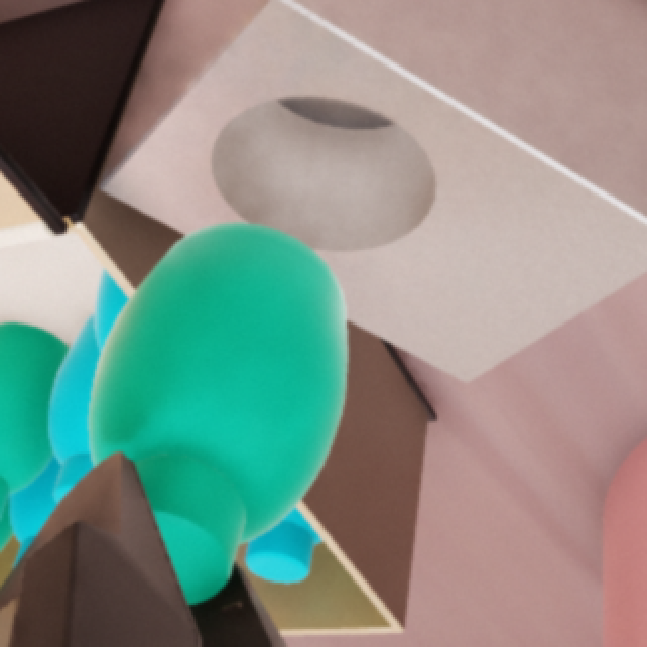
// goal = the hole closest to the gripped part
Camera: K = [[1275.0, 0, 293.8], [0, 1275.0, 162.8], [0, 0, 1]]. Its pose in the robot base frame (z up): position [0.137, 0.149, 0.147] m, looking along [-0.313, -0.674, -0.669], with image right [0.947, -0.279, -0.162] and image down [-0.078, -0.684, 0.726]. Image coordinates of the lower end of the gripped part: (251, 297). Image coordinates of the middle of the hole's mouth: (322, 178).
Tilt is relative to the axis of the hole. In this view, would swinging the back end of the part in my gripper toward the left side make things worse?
Yes
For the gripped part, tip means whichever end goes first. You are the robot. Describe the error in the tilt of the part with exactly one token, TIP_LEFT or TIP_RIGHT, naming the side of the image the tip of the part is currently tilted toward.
TIP_RIGHT
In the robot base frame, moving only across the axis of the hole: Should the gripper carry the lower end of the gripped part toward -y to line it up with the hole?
yes
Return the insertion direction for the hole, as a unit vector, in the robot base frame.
[0.00, 0.00, -1.00]
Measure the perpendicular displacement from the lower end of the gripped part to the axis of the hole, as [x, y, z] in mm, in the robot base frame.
[4.0, -4.8, 0.0]
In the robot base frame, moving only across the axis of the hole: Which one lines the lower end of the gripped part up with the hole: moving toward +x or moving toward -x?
+x
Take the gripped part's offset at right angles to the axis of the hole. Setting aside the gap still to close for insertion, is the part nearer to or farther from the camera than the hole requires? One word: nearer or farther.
nearer
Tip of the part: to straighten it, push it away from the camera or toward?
Toward
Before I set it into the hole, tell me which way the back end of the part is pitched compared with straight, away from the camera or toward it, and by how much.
Toward the camera by 15°
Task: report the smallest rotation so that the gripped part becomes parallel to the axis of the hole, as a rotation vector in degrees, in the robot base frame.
[15, -3, 0]
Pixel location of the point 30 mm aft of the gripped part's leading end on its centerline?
(190, 476)
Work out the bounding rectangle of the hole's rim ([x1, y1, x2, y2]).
[211, 96, 436, 251]
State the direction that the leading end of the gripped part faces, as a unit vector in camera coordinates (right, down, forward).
[0.18, -0.51, 0.84]
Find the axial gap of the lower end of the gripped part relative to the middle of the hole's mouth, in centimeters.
2.34 cm
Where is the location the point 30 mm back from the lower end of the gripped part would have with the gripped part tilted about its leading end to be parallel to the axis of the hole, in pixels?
(199, 525)
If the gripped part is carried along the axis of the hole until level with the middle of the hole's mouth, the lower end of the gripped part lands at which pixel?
(284, 156)
